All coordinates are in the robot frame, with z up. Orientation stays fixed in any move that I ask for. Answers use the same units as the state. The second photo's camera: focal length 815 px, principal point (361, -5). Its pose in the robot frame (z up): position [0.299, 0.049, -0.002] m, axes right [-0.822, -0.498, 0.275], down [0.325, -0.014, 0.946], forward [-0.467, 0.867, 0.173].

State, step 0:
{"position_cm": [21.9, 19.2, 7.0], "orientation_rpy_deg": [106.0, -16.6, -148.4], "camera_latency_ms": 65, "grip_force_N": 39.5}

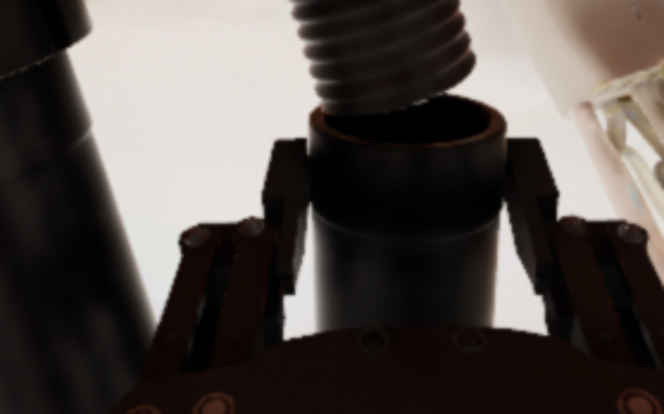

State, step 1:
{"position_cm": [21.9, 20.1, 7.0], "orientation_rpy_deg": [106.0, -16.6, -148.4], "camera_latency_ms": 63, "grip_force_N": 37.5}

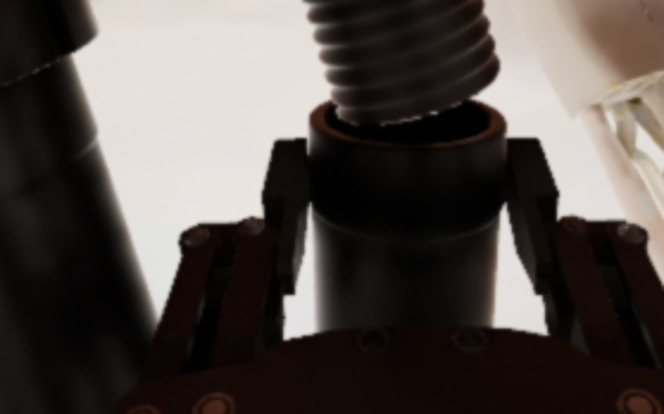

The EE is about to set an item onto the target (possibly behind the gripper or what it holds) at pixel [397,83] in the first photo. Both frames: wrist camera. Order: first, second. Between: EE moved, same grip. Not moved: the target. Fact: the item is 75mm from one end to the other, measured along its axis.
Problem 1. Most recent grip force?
37.5 N
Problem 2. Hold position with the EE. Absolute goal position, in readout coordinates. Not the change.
[21.9, 20.1, 7.0]
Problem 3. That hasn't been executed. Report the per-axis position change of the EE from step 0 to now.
[0.0, 0.9, 0.0]
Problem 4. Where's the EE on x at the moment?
21.9 cm
